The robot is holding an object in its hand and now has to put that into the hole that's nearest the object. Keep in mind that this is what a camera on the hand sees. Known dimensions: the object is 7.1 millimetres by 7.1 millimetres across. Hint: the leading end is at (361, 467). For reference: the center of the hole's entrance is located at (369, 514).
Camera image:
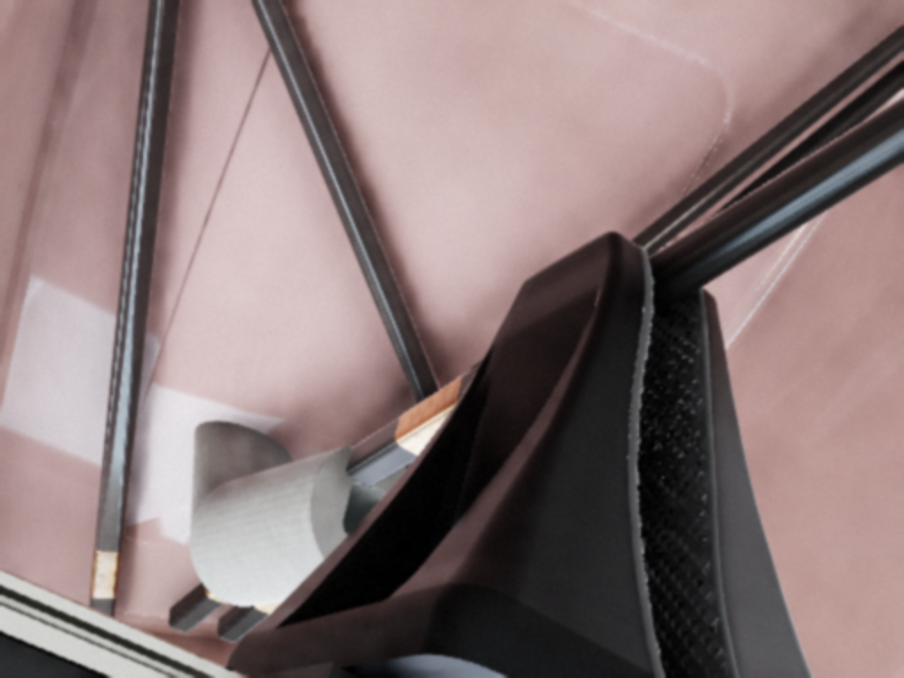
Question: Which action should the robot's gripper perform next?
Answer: Swing the object's back end 10.0° down in the image and 2.5° farther from the camera, pivoting on its leading end. Roll it 6.3° counterclockwise, as seen from its back end. Move the object 9.4 mm down in the image. Then guide it straight in.

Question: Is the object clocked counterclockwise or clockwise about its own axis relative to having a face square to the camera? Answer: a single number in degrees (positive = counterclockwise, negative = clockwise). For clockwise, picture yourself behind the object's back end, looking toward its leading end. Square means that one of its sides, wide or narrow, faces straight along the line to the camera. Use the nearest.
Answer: 35.4
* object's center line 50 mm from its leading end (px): (522, 367)
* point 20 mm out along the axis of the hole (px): (436, 500)
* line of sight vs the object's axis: 37.7°
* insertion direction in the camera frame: [-0.67, 0.26, 0.70]
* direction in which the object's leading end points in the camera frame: [-0.59, 0.42, 0.69]
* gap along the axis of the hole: 0.7 mm
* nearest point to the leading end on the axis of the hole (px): (371, 514)
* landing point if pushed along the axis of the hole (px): (359, 468)
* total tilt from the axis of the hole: 10.3°
